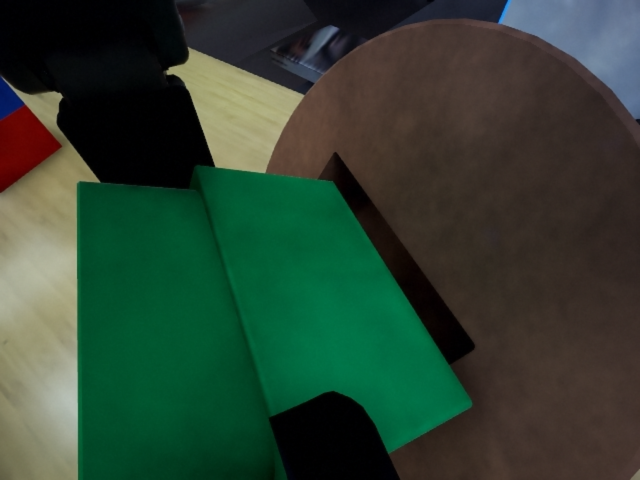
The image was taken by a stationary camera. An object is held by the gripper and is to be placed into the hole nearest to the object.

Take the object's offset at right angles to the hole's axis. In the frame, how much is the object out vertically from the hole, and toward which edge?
9 mm, toward the bottom edge

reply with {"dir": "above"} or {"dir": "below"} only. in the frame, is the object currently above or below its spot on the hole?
{"dir": "below"}

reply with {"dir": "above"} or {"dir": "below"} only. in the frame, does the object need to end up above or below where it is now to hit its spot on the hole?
{"dir": "above"}

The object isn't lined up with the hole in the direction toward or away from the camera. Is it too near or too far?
Too near

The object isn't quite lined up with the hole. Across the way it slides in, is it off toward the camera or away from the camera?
toward

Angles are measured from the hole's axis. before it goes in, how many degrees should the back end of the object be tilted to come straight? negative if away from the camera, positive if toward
+3°
